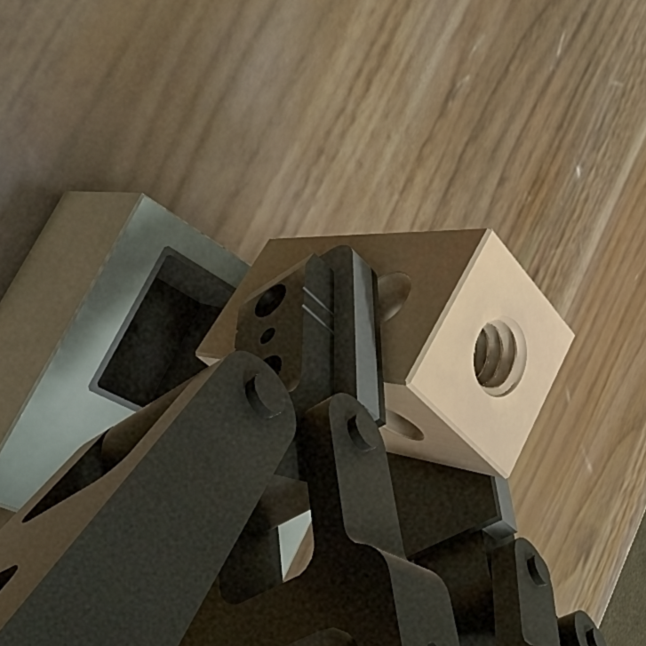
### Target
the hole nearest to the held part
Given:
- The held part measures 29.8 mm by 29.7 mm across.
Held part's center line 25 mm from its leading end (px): (355, 342)
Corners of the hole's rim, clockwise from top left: (168, 253), (277, 321), (215, 441), (95, 385)
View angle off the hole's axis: 28°
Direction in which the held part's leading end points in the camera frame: [-0.70, -0.07, 0.71]
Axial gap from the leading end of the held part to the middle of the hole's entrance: 12.5 mm
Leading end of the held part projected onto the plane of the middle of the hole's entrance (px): (250, 328)
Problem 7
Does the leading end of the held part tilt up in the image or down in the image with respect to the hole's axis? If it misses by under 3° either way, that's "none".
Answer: Down
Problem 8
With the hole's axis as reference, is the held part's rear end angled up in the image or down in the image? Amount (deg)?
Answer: 5° up
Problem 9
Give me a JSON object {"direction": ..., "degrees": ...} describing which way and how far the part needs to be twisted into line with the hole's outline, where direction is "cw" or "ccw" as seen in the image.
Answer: {"direction": "ccw", "degrees": 9}
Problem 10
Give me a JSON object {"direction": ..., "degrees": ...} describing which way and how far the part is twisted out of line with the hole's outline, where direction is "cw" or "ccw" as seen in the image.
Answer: {"direction": "cw", "degrees": 9}
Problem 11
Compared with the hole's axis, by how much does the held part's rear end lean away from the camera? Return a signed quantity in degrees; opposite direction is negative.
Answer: +1
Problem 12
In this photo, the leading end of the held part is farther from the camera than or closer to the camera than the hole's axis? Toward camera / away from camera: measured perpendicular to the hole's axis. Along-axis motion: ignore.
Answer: Farther
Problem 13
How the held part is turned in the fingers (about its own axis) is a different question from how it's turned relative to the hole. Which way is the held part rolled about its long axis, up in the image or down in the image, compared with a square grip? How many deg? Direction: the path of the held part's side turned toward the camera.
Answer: 1° up
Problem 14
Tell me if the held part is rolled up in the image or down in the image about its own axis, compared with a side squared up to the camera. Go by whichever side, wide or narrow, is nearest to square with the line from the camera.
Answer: Up
